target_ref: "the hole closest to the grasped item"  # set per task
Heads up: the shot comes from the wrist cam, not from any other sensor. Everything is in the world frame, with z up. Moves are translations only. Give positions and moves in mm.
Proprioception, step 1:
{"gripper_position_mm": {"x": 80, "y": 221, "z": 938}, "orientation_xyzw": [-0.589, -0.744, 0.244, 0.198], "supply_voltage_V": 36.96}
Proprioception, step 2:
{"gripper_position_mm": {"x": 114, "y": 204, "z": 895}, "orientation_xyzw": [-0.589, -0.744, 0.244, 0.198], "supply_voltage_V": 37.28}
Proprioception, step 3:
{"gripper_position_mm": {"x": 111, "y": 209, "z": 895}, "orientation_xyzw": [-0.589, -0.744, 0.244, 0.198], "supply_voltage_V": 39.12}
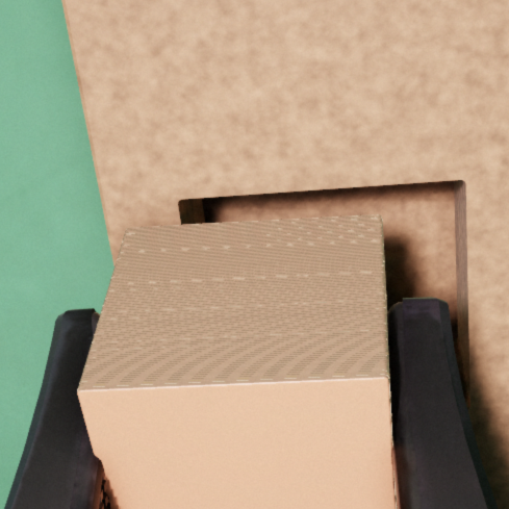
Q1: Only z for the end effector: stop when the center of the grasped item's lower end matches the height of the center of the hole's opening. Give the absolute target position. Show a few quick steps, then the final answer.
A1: Now at {"x": 111, "y": 209, "z": 895}
Move by {"x": 0, "y": 0, "z": -3}
x: 111 + 0 = 111
y: 209 + 0 = 209
z: 895 - 3 = 892
Final answer: {"x": 111, "y": 209, "z": 892}

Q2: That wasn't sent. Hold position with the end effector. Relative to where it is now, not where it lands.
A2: {"x": 0, "y": 0, "z": 0}

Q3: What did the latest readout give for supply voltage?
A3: 39.12 V

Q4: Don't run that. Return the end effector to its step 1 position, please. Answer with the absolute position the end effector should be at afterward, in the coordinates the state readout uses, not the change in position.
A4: {"x": 80, "y": 221, "z": 938}
